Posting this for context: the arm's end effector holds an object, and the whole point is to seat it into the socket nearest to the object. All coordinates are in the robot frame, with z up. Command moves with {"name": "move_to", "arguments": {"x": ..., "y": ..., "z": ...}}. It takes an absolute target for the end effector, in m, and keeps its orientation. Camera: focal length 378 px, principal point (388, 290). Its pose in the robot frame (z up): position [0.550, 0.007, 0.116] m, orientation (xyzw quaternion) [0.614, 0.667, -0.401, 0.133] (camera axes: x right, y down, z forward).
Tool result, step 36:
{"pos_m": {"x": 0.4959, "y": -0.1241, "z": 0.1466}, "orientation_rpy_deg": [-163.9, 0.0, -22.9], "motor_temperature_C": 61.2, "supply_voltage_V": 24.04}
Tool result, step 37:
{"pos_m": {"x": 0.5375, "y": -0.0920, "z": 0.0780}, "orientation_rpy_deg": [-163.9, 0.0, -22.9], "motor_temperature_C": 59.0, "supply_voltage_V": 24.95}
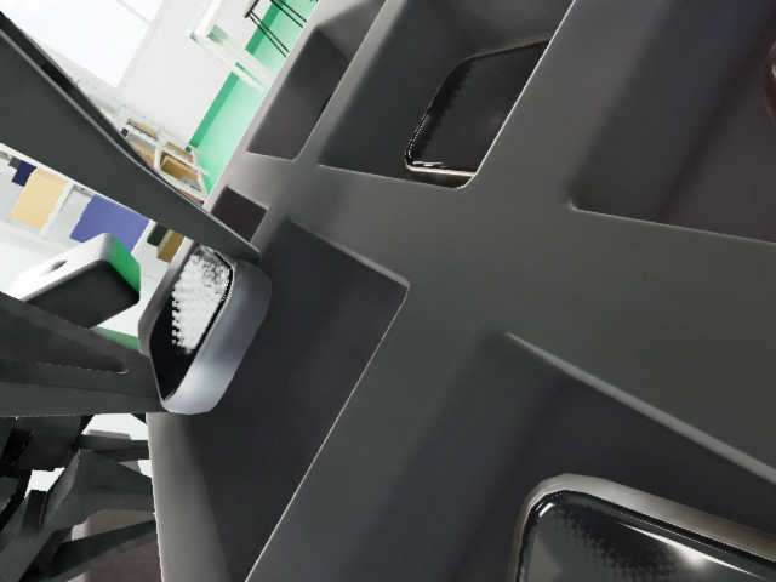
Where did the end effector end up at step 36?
{"x": 0.4959, "y": -0.1241, "z": 0.1466}
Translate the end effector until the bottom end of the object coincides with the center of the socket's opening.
{"name": "move_to", "arguments": {"x": 0.5456, "y": -0.0682, "z": 0.0771}}
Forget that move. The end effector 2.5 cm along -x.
{"name": "move_to", "arguments": {"x": 0.5125, "y": -0.0920, "z": 0.0780}}
